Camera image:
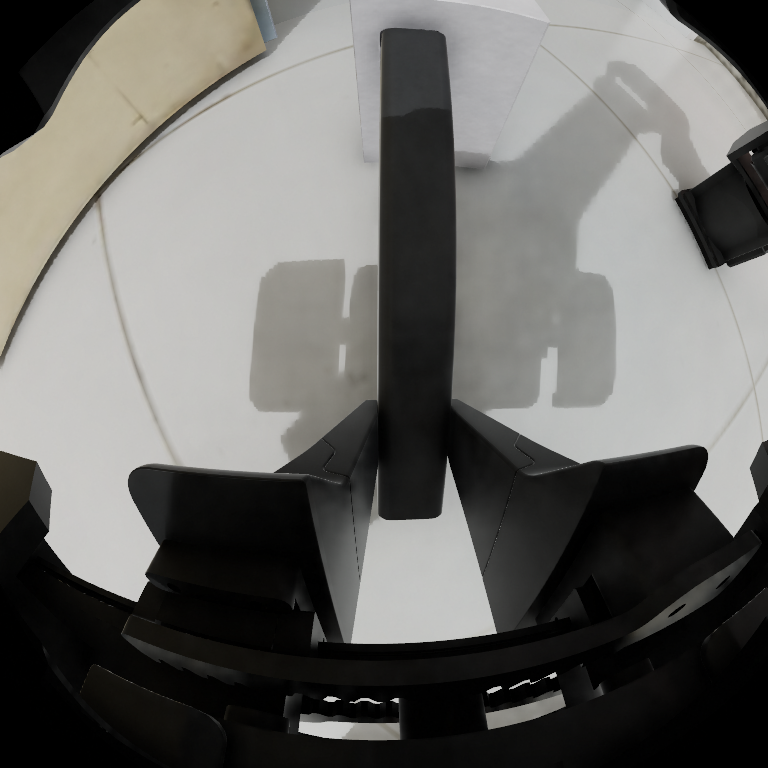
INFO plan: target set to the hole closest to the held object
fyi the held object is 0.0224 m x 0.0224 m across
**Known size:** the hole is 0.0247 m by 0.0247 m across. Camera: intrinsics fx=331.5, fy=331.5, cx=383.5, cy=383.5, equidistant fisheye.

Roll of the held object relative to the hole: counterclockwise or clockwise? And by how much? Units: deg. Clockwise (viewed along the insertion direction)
Clockwise, 2.5 degrees
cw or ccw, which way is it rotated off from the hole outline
cw
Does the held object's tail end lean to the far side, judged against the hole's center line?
Yes
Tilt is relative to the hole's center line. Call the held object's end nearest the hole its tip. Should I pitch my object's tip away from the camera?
Yes.
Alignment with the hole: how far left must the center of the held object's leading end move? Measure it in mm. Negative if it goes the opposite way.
0.5
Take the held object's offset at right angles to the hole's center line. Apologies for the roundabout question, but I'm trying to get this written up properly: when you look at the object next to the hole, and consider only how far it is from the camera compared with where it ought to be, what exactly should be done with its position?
Move it farther from the camera
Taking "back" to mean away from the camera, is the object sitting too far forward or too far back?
too far forward
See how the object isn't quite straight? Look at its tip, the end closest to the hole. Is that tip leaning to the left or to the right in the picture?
Right
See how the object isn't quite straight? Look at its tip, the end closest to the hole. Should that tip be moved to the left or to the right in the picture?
Left
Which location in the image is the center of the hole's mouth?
(410, 52)
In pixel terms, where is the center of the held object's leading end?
(411, 47)
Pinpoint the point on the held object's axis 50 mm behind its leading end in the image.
(414, 151)
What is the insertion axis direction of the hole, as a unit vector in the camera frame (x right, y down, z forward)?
[0.01, -1.00, 0.02]
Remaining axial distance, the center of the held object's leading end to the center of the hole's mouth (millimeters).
4.6 mm
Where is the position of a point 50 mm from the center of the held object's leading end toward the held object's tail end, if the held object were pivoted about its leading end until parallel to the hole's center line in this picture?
(417, 128)
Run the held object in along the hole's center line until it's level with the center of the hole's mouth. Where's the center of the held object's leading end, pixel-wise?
(411, 42)
